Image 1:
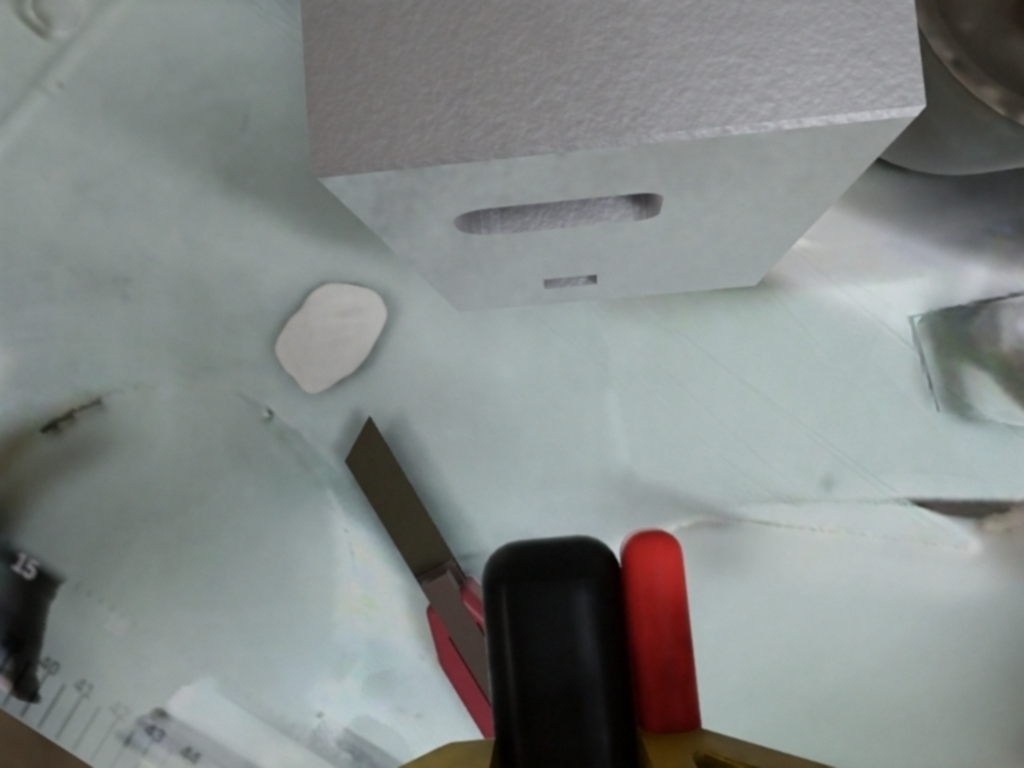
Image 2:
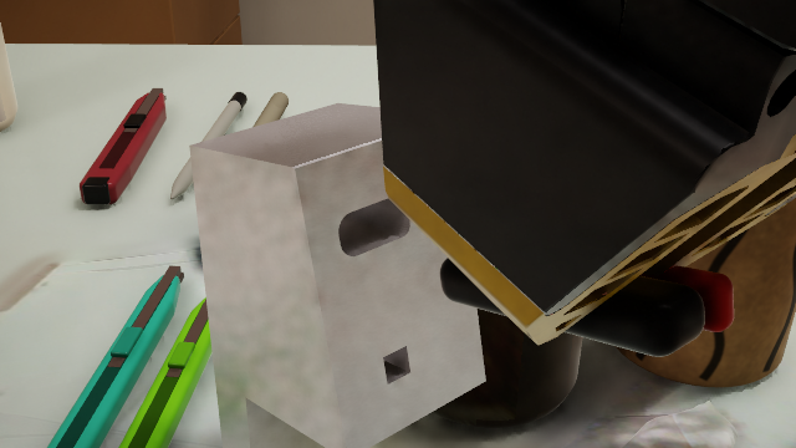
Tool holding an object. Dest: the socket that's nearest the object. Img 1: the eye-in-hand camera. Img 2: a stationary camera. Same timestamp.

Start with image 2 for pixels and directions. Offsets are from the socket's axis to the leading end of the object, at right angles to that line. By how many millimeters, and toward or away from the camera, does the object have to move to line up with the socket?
1.3 mm toward the camera.

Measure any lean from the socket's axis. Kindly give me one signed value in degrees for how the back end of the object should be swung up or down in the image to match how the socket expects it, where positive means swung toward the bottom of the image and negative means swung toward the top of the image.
+3°

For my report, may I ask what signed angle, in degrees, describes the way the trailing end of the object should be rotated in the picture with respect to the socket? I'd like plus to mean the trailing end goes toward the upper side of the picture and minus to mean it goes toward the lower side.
-3°

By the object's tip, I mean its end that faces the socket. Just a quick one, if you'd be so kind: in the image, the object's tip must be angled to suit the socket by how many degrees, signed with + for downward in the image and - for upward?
-3°

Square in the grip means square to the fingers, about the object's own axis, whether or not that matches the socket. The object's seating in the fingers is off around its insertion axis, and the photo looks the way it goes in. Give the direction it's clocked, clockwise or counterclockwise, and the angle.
counterclockwise, 2°

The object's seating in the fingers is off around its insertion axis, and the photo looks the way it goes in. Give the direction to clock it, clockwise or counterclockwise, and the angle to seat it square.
clockwise, 2°

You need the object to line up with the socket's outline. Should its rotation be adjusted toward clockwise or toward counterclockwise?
It should be adjusted toward counterclockwise.

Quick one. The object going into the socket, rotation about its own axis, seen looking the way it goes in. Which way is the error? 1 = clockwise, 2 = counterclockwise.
1

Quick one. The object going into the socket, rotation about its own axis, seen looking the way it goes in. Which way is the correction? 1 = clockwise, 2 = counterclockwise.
2

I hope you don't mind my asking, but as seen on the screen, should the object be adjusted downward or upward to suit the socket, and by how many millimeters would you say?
Upward, 2.9 mm

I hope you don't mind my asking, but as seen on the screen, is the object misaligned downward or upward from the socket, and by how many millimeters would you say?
Downward, 2.9 mm

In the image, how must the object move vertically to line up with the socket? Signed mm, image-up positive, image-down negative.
+2.9 mm
